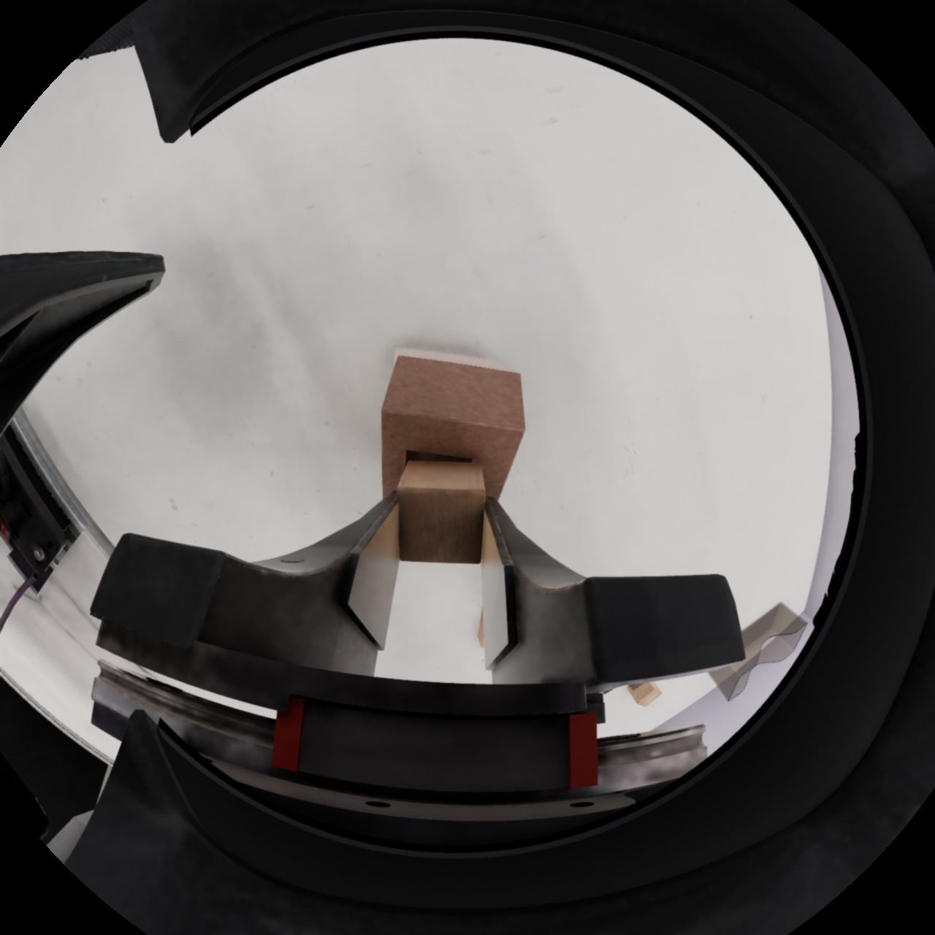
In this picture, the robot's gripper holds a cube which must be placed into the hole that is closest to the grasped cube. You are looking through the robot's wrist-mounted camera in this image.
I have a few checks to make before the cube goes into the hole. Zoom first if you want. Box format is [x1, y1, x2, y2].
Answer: [380, 410, 570, 600]
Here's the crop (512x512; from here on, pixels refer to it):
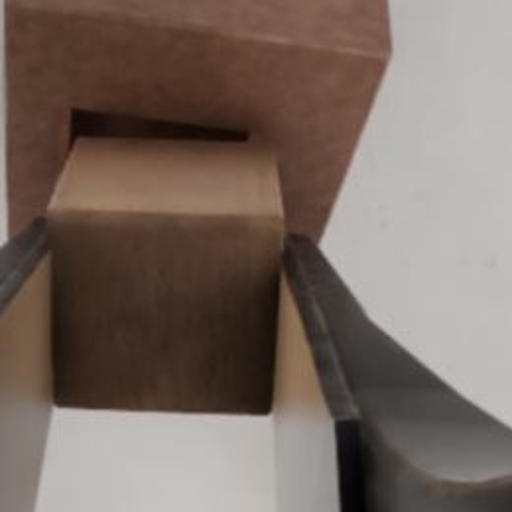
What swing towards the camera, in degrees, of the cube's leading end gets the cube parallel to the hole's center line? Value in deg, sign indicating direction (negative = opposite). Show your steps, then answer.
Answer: If it were straight, the cube would be seen about 54° from end-on
It's seen about 23° from end-on
Its back end leans 54 - 23 = 31° towards the camera, so its leading end points away from the camera
So: 31
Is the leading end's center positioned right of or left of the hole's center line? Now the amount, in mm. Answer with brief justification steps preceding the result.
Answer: Leading end at [172, 229], hole at [153, 184]
Gap along the axis ≈ 8.8 mm
Pushed straight in, it lands at [177, 185]
Its miss has a component of 23.3 px right
Scale that way ≈ 6.14 px/mm
Offset = 23.3 / 6.14 = 3.8 mm
So: Right, 3.8 mm
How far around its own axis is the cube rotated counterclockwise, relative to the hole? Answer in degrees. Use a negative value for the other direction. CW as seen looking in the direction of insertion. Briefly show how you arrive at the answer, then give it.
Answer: Across its leading end, its midline runs from [77, 225] to [268, 232]
Matched to the hole, that would run from [77, 214] to [267, 243]
So it's rolled about 7° counterclockwise
So: 7
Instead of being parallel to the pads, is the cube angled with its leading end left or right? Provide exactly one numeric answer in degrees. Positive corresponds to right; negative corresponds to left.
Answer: -1
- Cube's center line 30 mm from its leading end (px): [163, 318]
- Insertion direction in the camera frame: [0.04, -0.77, 0.64]
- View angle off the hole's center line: 52°
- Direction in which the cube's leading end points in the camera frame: [-0.01, -0.33, 0.94]
